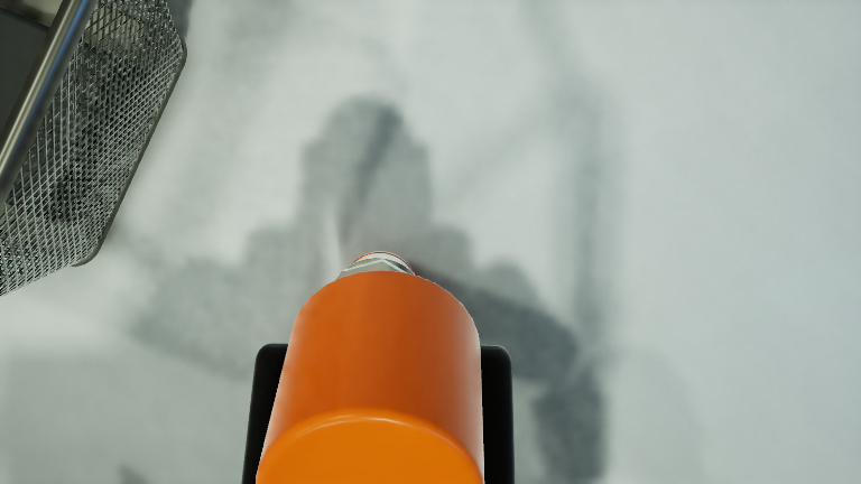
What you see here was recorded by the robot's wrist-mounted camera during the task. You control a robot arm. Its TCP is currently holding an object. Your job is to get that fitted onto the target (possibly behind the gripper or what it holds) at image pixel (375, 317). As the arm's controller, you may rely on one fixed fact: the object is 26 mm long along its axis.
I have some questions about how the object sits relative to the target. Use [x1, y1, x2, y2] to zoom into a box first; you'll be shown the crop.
[180, 84, 580, 484]
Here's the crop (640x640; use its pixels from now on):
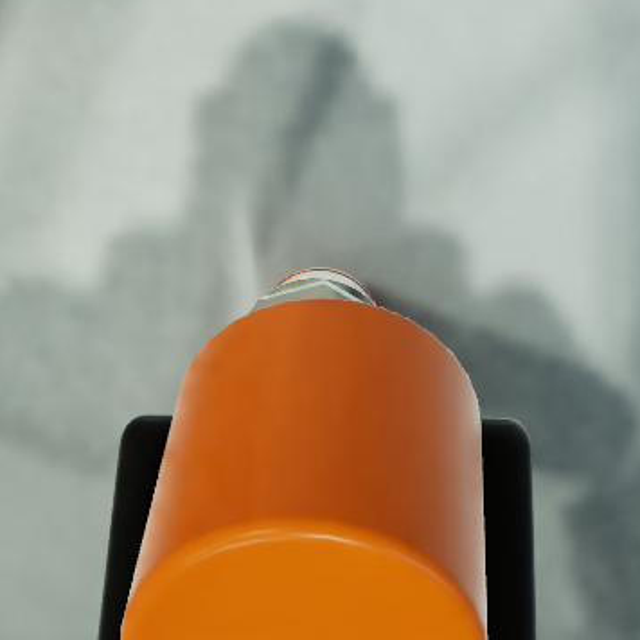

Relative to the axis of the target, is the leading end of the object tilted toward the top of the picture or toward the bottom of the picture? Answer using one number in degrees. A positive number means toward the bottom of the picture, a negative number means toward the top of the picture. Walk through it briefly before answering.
Leading end at (329, 417)
20 mm back along its center line: (310, 596)
If it were straight, that would be at (325, 448)
The difference has a component of 156.4 px toward the bottom of the picture
At about 14.59 px/mm, that's 156.4 / 14.59 = 10.7 mm
Its rear end leans asin(10.7 / 20) = 32° that way, so its leading end points toward the top of the picture
Final answer: -32

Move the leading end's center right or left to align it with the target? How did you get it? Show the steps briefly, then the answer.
Leading end at (329, 417), target at (312, 372)
Gap along the axis ≈ 40.7 mm
Pushed straight on, it lands at (333, 378)
Its miss has a component of 20.9 px right
Scale that way ≈ 9.32 px/mm
Offset = 20.9 / 9.32 = 2.2 mm
Final answer: left

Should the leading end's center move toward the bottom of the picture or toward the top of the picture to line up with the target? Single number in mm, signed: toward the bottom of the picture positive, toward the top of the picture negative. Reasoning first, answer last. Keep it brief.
Leading end at (329, 417), target at (312, 372)
Gap along the axis ≈ 40.7 mm
Pushed straight on, it lands at (333, 378)
Its miss has a component of 5.4 px toward the bottom of the picture
Scale that way ≈ 9.29 px/mm
Offset = 5.4 / 9.29 = 0.6 mm
Final answer: -0.6

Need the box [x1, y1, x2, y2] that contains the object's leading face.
[178, 293, 478, 529]

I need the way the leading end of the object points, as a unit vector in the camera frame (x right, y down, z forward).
[0.03, -0.53, 0.85]

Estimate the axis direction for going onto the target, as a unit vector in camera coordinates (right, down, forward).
[-0.04, 0.01, 1.00]
